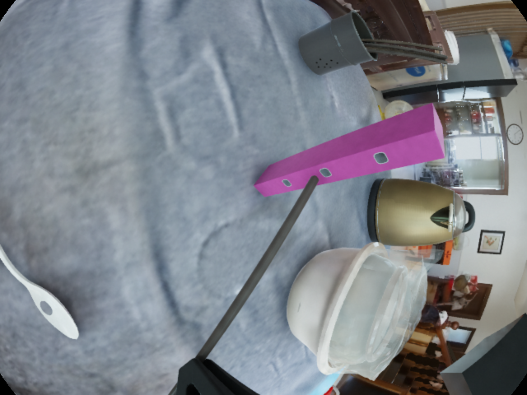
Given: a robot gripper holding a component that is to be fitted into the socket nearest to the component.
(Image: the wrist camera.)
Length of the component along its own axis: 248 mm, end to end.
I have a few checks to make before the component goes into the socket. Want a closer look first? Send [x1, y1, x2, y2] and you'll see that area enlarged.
[280, 130, 380, 230]
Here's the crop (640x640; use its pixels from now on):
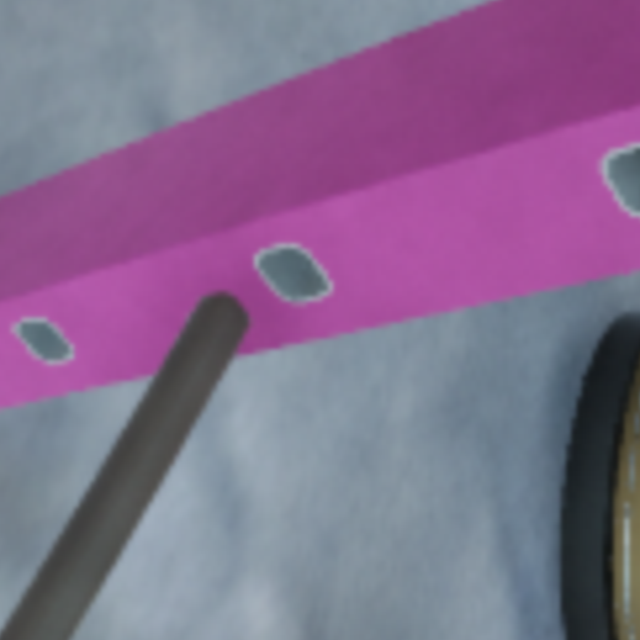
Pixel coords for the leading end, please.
[227, 307]
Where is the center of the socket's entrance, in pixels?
[292, 274]
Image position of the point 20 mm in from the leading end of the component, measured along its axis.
[150, 442]
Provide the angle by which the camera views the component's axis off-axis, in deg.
53
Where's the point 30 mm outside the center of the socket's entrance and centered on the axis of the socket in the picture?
[180, 474]
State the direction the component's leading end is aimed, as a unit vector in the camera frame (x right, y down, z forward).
[0.52, -0.74, 0.43]
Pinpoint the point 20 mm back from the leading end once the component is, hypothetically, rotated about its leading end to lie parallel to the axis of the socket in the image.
[149, 440]
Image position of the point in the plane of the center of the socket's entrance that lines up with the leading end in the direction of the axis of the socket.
[252, 264]
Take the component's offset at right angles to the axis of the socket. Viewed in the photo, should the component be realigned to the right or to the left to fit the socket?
Right
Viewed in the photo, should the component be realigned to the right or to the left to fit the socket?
Right
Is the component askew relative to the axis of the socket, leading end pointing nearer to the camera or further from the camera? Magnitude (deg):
0°
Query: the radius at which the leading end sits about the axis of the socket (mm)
5
